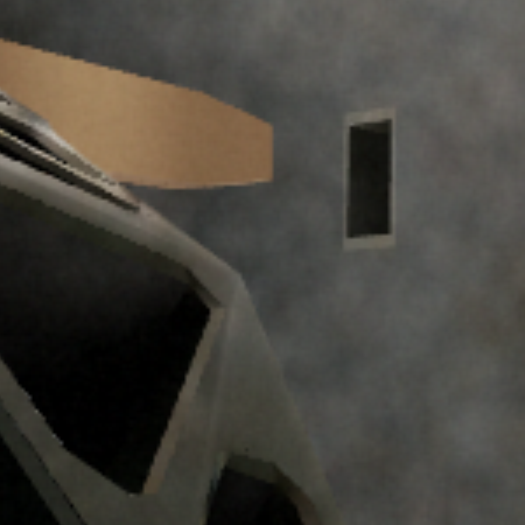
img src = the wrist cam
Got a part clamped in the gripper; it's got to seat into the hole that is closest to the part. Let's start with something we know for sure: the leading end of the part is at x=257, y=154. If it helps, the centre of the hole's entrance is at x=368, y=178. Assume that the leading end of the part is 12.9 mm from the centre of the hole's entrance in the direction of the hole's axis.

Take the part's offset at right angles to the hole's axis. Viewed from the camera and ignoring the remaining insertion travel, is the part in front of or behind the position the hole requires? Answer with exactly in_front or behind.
in_front
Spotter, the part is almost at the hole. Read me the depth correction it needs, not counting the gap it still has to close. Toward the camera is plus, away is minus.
-3 mm
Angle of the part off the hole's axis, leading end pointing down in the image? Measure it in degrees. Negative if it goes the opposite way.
0
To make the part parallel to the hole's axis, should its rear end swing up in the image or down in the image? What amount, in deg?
0°
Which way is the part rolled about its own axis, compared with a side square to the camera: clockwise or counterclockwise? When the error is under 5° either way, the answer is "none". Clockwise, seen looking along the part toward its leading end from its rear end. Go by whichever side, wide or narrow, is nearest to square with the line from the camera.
Counterclockwise
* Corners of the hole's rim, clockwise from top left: x=348, y=125, x=391, y=119, x=390, y=234, x=347, y=238
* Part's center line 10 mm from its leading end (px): x=129, y=129
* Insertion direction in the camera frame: [0.73, 0.26, 0.63]
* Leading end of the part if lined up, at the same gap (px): x=223, y=148
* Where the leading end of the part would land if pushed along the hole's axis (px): x=402, y=184
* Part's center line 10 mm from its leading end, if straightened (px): x=131, y=129
